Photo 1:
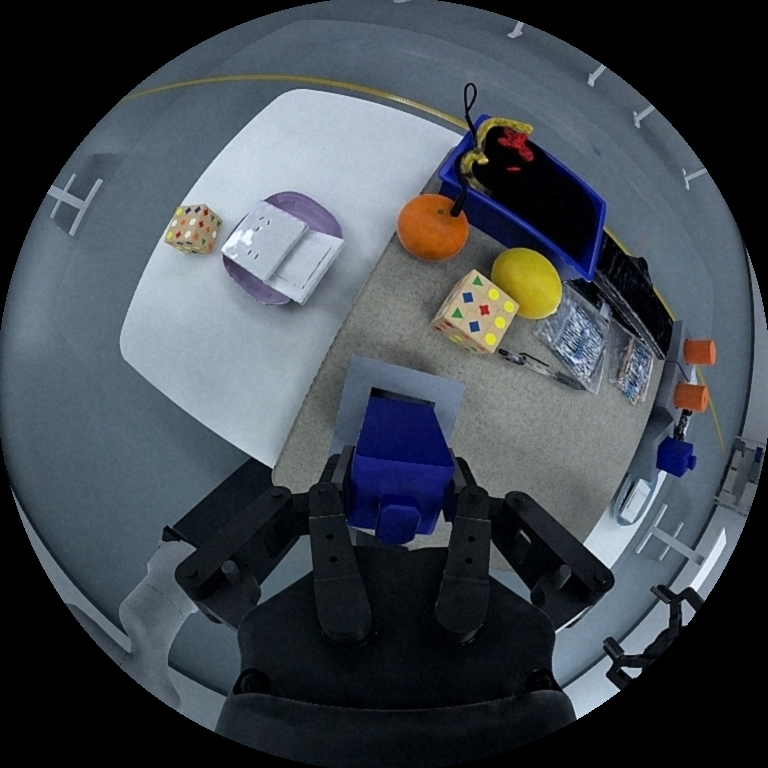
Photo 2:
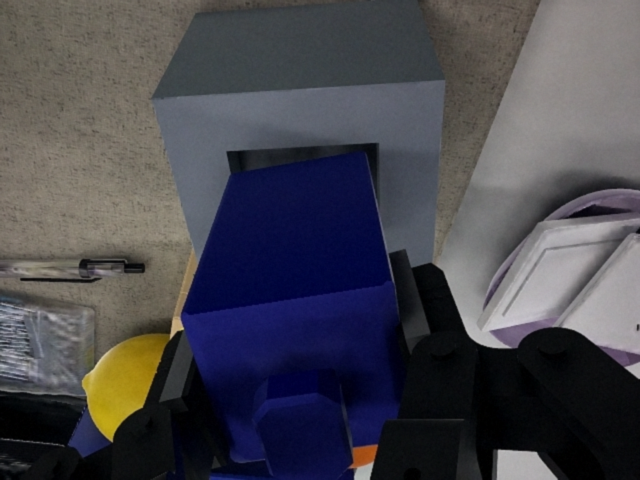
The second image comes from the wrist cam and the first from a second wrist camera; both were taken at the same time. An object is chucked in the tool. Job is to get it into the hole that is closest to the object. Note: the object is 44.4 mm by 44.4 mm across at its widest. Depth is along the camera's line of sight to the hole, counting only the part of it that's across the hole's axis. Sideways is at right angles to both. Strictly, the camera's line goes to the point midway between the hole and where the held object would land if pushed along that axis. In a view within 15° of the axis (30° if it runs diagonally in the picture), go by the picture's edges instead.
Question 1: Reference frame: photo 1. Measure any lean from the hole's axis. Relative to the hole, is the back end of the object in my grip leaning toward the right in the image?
No
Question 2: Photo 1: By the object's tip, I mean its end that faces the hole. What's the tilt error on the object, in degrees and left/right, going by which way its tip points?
8.0° right
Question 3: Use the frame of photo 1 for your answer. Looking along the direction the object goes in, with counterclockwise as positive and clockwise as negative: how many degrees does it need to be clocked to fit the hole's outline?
-6.2°
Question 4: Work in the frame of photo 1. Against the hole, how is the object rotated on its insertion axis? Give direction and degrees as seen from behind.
Anticlockwise 6.2°
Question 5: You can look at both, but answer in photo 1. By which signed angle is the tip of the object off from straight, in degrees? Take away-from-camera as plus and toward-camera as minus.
-8.3°
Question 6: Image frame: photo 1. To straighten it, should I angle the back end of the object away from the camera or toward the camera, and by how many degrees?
Toward the camera, 8.3 degrees
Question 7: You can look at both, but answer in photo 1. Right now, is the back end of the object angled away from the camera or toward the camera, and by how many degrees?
Away from the camera, 8.3 degrees
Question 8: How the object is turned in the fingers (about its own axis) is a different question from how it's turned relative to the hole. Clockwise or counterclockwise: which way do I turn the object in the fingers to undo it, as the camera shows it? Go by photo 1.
counterclockwise
